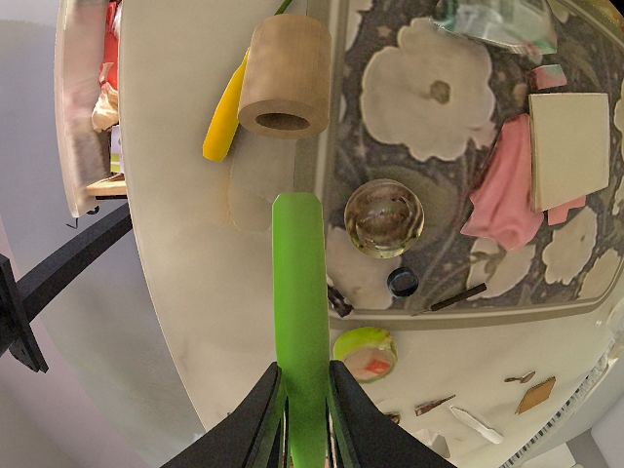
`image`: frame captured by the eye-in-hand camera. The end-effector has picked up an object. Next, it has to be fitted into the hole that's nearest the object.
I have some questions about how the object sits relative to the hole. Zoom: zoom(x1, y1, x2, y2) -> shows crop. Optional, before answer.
zoom(190, 10, 570, 390)
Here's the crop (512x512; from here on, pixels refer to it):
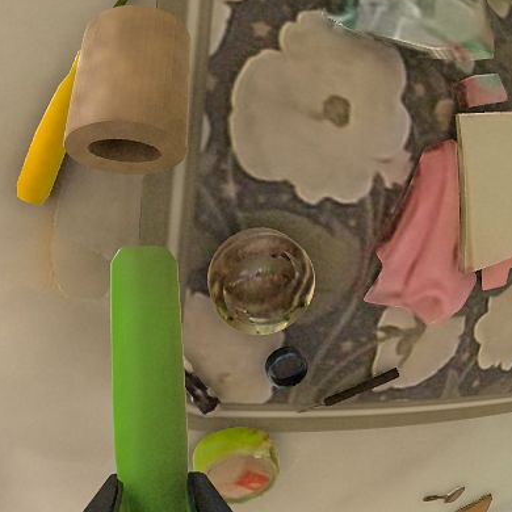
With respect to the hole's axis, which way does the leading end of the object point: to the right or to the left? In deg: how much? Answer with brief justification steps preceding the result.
Leading end at (143, 249)
50 mm back along its center line: (152, 457)
If it were straight, that would be at (132, 457)
The difference has a component of 20.3 px to the right
At about 4.17 px/mm, that's 20.3 / 4.17 = 4.9 mm
Its tail end leans asin(4.9 / 50) = 6° that way, so its leading end points to the left
So: Left, 6 degrees
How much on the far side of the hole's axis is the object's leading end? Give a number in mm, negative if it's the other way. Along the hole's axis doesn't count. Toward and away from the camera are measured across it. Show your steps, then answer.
Leading end at (143, 249), hole at (124, 151)
Gap along the axis ≈ 24.1 mm
Pushed straight in, it lands at (150, 157)
Its miss has a component of 4.2 px further from the camera
Scale that way ≈ 1.71 px/mm
Offset = 4.2 / 1.71 = 2.5 mm
So: 2.5
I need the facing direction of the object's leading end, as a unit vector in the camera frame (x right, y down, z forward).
[-0.04, -1.00, 0.07]
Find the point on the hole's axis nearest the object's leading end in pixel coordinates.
(115, 245)
